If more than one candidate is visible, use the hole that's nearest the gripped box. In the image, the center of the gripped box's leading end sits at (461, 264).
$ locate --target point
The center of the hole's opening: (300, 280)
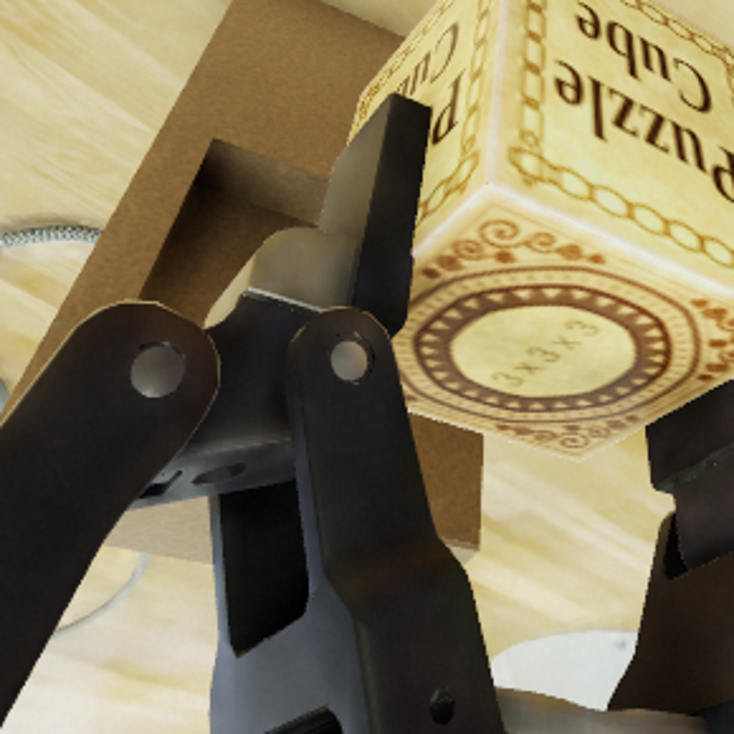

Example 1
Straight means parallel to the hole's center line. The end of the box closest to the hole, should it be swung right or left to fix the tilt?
It should be swung right.
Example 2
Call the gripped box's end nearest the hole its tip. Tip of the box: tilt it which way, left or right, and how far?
7° to the right
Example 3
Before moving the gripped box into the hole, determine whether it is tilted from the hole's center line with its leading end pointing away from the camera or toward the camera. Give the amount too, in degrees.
3 deg away
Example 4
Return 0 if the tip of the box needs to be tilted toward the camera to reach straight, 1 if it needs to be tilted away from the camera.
0
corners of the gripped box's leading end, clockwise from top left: (360, 94), (574, 193), (579, 463), (282, 374)
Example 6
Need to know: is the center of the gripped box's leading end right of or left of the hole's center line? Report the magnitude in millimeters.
25.8 mm right
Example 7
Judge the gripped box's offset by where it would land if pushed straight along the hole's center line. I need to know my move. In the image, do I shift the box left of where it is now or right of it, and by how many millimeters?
Left of it, 25.8 mm
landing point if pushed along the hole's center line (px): (379, 366)
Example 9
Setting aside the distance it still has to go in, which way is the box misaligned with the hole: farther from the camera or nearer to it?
Nearer
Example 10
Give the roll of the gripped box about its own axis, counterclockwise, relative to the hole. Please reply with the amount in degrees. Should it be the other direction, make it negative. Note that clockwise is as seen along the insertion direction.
1
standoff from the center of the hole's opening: 39.6 mm
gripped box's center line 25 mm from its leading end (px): (533, 201)
